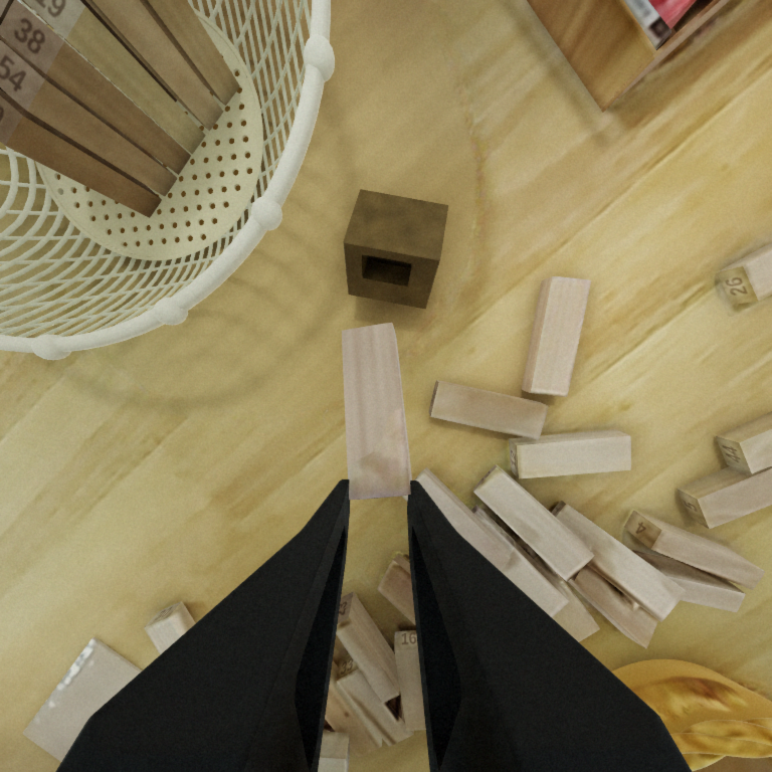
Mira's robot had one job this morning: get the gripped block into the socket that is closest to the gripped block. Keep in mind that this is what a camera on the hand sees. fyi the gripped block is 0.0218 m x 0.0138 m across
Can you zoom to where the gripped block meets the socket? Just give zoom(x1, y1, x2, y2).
zoom(210, 220, 540, 550)
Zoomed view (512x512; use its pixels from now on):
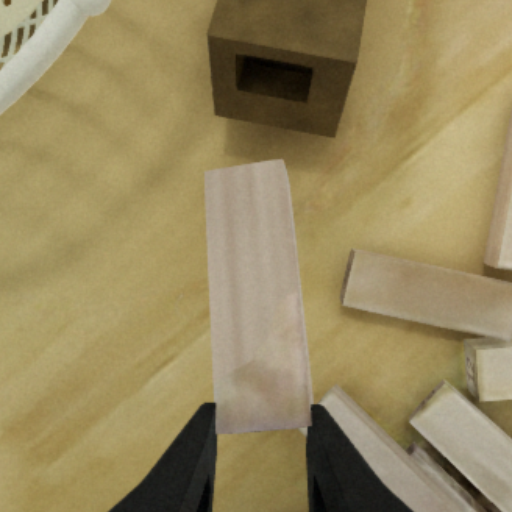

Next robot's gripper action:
Swing the gripped block's tail end 16° to the left, pivoting on its leading end. Roll it 12° clockwise, as seen from its tail end. Then slide it straight in.

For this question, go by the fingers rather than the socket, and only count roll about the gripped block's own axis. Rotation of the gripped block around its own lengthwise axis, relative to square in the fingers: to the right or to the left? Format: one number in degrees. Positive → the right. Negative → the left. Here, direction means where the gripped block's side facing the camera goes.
-11

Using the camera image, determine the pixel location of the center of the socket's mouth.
(272, 79)

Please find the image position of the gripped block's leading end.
(248, 175)

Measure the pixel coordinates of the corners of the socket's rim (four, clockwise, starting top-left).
(235, 53), (313, 67), (307, 103), (236, 90)

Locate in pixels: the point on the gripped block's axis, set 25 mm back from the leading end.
(255, 261)

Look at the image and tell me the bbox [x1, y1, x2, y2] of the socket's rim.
[235, 53, 313, 103]

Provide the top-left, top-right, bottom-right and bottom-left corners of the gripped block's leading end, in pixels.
(203, 170), (283, 157), (289, 181), (217, 192)

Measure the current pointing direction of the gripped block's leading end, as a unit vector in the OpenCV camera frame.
[-0.09, -0.94, 0.32]

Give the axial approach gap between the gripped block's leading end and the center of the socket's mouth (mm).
35.4

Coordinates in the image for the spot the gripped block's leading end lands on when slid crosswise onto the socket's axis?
(249, 177)

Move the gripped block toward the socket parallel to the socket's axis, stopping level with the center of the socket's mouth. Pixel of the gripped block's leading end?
(271, 78)
